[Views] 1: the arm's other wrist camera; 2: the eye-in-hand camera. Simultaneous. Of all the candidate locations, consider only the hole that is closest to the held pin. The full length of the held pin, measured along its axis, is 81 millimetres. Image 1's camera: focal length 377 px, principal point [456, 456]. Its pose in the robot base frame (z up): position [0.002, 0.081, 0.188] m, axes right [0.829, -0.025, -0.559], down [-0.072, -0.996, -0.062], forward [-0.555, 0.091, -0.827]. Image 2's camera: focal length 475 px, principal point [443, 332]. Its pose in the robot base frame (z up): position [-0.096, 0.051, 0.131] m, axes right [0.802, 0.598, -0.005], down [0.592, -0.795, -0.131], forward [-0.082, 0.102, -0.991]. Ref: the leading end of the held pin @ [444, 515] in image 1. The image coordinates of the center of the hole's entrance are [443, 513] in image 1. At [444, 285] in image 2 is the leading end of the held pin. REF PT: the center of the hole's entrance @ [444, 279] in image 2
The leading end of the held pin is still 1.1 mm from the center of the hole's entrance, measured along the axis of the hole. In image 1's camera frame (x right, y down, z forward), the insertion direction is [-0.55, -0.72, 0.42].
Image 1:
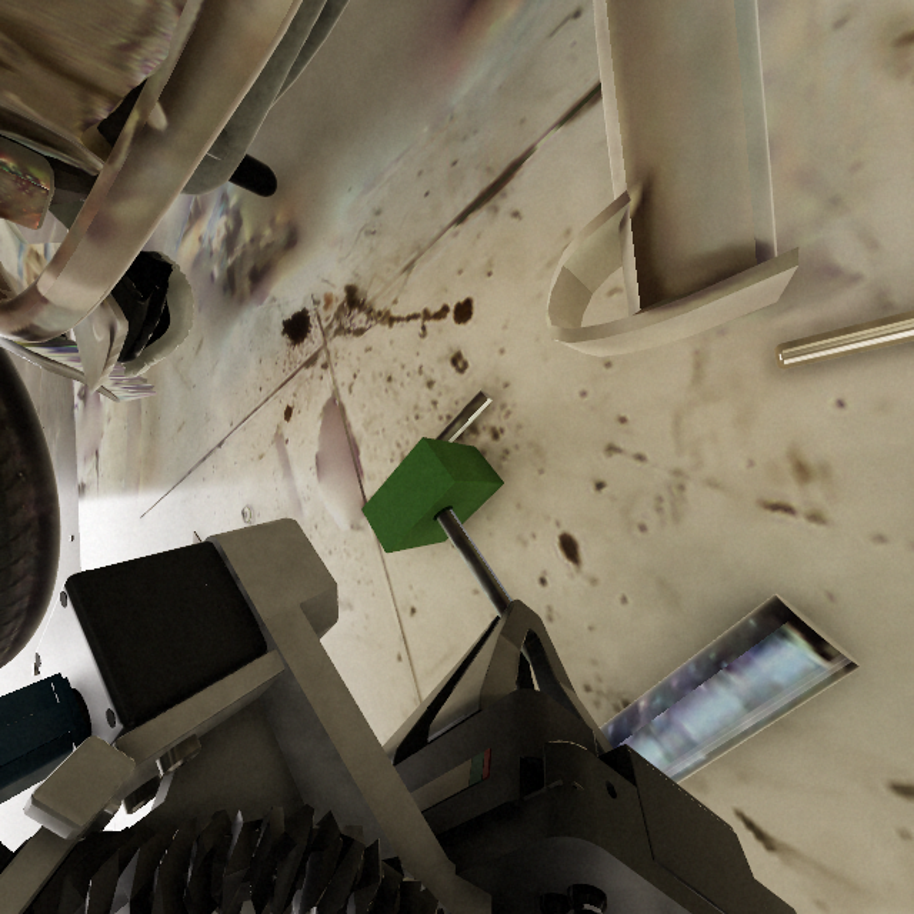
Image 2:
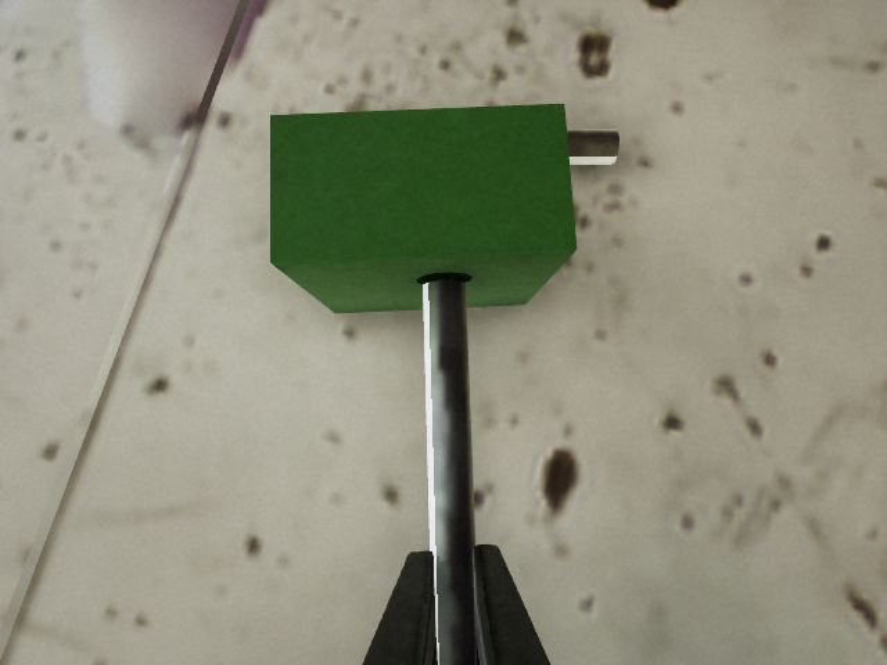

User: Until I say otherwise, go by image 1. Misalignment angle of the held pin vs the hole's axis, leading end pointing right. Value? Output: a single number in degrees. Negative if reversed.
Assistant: 1

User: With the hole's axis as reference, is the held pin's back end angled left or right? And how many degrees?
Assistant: Left, 1 degree

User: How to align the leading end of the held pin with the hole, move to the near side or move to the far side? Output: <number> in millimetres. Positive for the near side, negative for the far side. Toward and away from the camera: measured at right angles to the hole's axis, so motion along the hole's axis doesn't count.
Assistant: 0

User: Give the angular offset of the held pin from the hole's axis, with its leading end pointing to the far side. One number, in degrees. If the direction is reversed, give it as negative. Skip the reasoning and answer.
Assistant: -1

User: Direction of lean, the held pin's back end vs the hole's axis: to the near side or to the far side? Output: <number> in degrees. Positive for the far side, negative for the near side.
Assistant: 1

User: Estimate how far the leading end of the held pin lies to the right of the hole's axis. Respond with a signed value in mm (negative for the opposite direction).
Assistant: 0
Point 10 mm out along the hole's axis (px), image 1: [453, 529]
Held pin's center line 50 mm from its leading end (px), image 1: [503, 604]
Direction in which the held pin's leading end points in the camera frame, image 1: [-0.54, -0.73, 0.42]
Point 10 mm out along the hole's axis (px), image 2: [446, 326]
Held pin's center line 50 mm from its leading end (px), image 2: [452, 534]
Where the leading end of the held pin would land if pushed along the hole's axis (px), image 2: [444, 280]
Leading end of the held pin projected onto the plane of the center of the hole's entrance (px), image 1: [443, 513]

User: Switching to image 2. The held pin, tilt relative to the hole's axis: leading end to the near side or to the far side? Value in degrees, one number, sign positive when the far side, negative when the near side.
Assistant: 0
